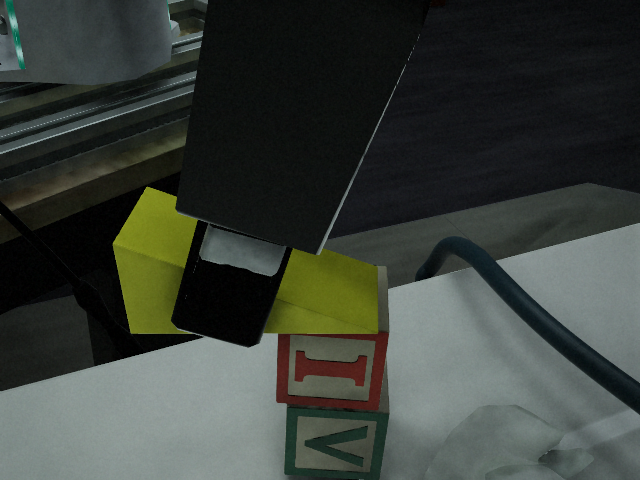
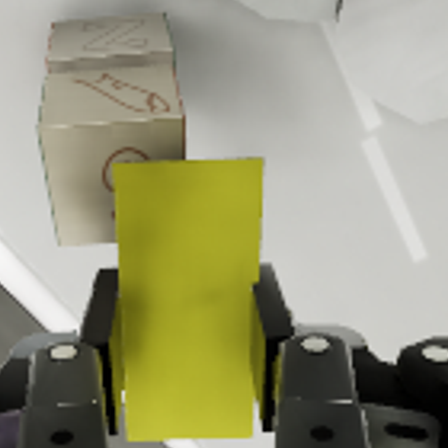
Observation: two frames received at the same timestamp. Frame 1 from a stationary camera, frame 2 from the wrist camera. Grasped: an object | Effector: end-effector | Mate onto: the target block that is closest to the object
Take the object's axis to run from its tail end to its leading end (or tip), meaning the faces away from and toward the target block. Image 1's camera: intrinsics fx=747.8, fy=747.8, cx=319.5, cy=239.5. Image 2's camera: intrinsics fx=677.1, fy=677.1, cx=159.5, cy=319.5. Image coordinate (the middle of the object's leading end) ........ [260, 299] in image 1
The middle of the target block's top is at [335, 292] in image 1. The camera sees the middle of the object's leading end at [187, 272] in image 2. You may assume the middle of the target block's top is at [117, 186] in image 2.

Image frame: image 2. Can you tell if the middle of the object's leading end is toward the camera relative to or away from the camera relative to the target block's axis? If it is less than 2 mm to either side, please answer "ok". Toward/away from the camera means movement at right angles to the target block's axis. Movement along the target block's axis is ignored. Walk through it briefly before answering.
Image 2: leading end at [187, 272], target block at [117, 186]
Image 1: leading end at [260, 299], target block at [335, 292]
Let g be the gap along the axis, d the offset away from image 2's camera, and s the offset to the right in image 2
s ≈ 13.3 mm
In image 2 it looks 19.8 mm out along the axis: 0.49 g + 0.87 d - 0.08 s = 19.8
In image 1 it looks -3.4 mm out along the axis: 0.79 g - 0.04 d - 0.61 s = -3.4
Solving: g = 7.0 mm, d = 20.0 mm
Final answer: away
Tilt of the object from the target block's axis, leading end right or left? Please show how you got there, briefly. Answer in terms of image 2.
Leading end at [187, 272]
20 mm back along its center line: [191, 337]
If it were straight, that would be at [197, 330]
The difference has a component of 6.5 px left
At about 4.81 px/mm, that's 6.5 / 4.81 = 1.4 mm
Its tail end leans asin(1.4 / 20) = 4° that way, so its leading end points right
Final answer: right
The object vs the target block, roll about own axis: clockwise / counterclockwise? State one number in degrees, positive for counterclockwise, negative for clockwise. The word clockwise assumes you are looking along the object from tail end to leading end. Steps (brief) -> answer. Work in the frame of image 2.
Across its leading end, its midline runs from [122, 274] to [252, 270]
Matched to the target block, that would run from [122, 275] to [252, 269]
So it's rolled about 1° clockwise
Final answer: -1
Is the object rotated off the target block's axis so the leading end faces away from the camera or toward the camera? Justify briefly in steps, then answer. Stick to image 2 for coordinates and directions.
If it were straight, the object would be seen about 37° from end-on
It's seen about 43° from end-on
Its tail end leans 43 - 37 = 6° away from the camera, so its leading end points toward the camera
Final answer: toward
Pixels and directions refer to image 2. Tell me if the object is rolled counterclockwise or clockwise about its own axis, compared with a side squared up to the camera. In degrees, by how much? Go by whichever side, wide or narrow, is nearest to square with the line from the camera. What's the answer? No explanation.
clockwise, 3 deg
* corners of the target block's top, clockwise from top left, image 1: [287, 257], [387, 264], [390, 333], [277, 324]
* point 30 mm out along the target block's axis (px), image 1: [343, 201]
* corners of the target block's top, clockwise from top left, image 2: [34, 127], [186, 115], [190, 238], [56, 249]
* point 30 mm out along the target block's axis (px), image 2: [121, 268]
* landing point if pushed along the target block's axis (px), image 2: [184, 254]
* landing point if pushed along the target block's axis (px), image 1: [260, 319]
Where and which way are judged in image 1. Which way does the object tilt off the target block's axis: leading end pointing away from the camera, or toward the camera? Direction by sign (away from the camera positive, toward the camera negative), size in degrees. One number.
-4
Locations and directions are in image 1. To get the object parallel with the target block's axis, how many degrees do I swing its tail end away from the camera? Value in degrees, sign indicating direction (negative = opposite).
-4
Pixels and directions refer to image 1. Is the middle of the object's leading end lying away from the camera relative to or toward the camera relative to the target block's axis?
toward
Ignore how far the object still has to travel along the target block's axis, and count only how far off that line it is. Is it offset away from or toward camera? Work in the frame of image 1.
Toward
